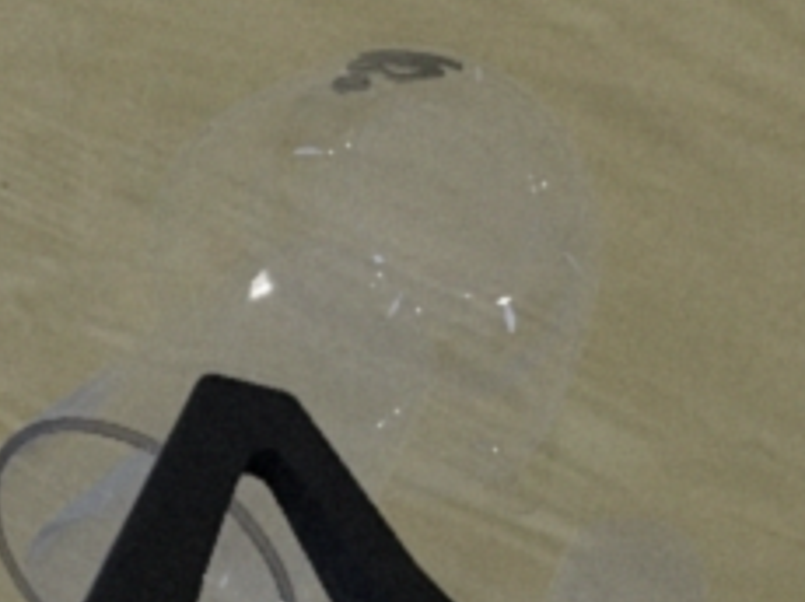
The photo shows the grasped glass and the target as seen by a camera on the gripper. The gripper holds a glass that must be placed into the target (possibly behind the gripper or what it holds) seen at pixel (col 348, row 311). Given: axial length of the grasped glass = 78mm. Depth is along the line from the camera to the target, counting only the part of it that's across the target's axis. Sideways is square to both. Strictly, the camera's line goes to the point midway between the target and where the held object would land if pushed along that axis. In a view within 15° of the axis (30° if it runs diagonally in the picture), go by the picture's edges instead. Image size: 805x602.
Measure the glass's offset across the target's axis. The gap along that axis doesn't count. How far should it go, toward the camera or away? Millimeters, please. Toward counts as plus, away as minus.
+6.9 mm
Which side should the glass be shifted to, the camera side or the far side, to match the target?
The camera side, 6.9 mm.
